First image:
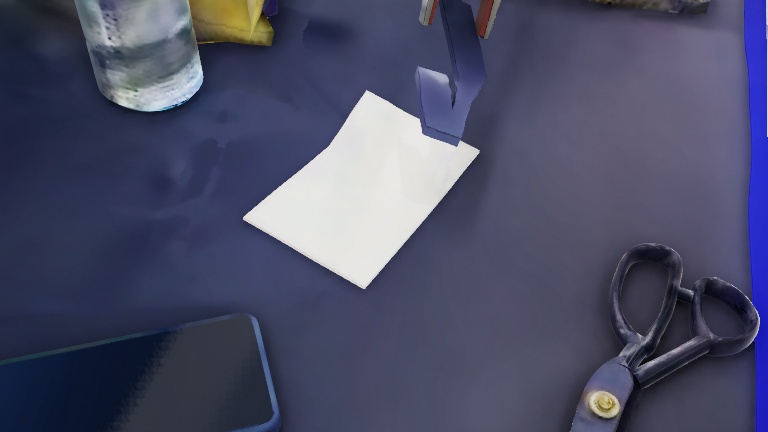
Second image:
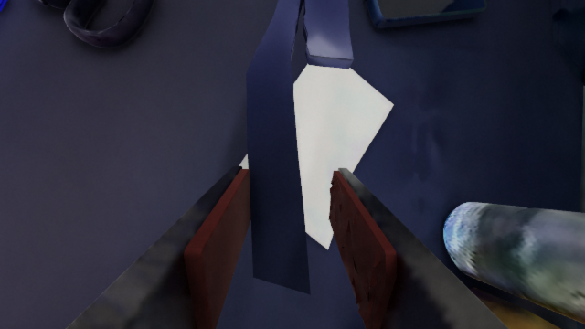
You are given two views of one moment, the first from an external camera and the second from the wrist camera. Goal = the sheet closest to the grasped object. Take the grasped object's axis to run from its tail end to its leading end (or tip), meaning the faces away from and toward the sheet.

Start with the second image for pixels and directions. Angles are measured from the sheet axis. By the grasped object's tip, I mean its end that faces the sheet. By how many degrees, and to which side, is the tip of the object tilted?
12.8° to the right

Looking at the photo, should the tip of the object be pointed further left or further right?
It should be pointed further left.

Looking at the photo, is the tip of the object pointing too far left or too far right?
It's pointing too far right.

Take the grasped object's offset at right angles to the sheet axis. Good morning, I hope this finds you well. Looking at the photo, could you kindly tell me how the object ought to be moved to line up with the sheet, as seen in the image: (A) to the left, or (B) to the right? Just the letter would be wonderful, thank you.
B

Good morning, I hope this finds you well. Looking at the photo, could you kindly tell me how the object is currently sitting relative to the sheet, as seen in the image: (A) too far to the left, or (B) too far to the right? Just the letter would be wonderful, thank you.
A

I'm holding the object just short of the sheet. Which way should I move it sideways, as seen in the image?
Right.

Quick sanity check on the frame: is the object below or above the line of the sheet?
Below

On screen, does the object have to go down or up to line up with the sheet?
Up
